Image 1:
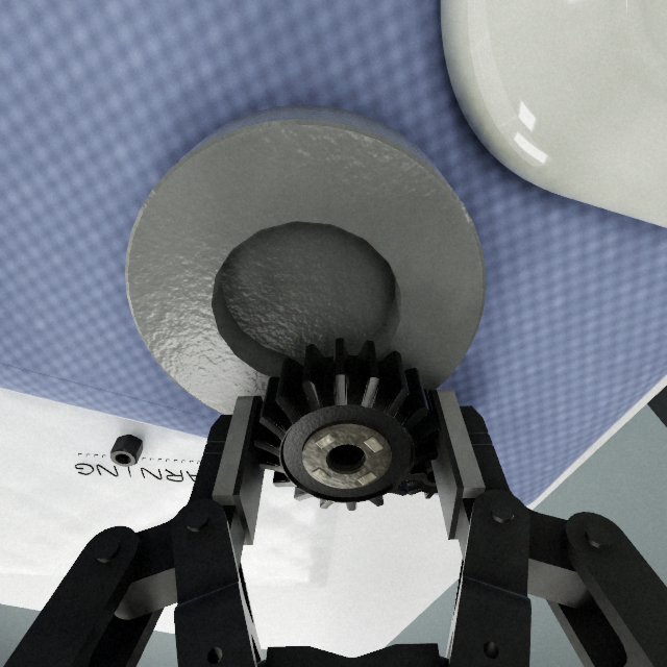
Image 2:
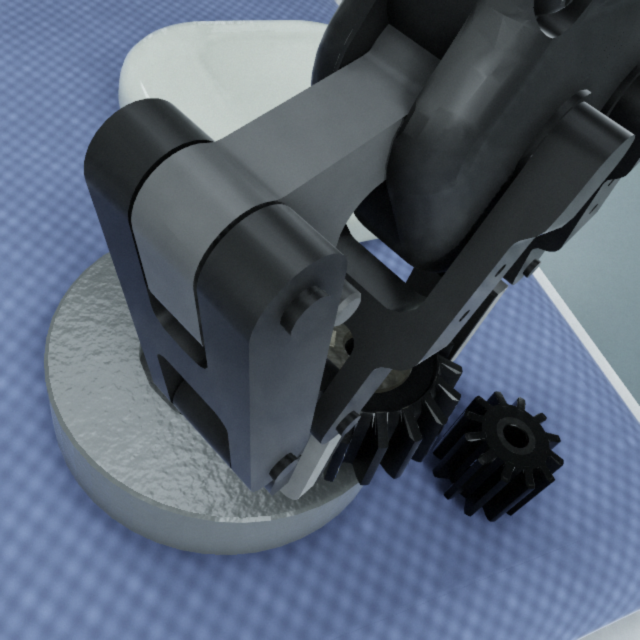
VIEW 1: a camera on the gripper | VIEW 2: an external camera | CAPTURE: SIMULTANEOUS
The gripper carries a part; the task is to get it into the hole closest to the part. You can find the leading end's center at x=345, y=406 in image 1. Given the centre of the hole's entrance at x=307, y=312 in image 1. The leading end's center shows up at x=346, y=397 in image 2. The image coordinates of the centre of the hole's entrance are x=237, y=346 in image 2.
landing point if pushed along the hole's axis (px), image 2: x=341, y=407
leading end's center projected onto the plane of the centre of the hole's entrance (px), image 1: x=345, y=396
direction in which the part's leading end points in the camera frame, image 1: [0.01, -0.51, 0.86]
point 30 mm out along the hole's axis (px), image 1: x=301, y=380
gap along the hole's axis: 5.0 mm

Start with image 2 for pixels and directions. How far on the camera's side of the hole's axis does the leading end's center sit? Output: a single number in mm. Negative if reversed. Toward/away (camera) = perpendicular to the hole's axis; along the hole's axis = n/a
7.8

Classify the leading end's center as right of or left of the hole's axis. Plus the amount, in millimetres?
33.2 mm right

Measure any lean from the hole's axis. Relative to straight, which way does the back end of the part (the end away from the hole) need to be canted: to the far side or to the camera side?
Camera side

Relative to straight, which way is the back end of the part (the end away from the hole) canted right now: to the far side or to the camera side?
Far side
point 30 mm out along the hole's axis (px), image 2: x=253, y=276
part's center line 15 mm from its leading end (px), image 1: x=346, y=440
